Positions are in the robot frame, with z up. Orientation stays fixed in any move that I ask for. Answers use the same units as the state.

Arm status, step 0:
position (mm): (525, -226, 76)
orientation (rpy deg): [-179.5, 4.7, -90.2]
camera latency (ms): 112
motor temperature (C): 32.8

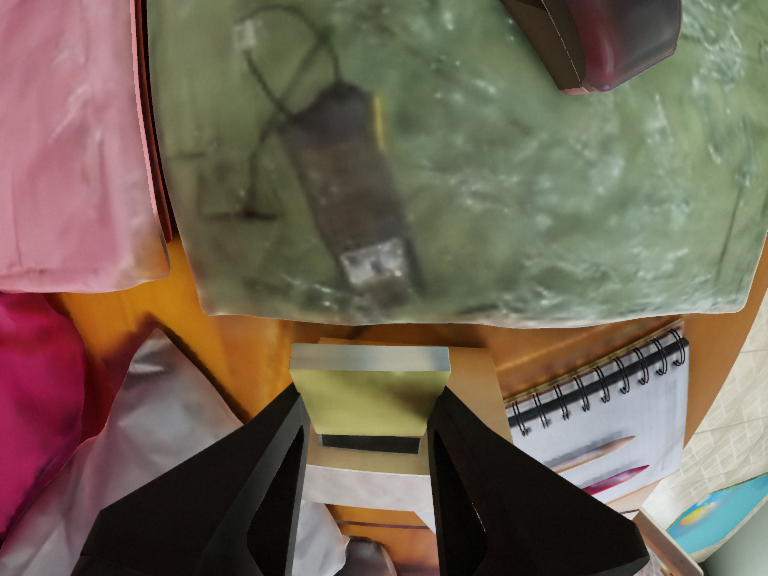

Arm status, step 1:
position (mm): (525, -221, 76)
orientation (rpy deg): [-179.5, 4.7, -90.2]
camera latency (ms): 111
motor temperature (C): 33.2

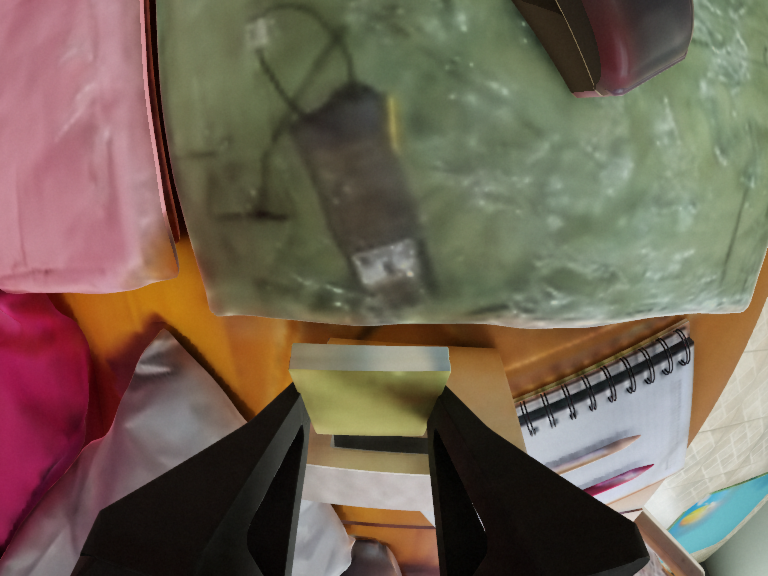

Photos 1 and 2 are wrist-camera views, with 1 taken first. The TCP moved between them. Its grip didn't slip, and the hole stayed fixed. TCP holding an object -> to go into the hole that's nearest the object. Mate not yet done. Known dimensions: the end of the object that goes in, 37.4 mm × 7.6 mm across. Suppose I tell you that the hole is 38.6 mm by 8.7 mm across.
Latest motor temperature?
33.2 C
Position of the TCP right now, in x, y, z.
(525, -221, 76)
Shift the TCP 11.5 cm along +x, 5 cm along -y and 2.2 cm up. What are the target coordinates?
(640, -271, 98)
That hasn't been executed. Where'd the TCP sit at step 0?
(525, -226, 76)
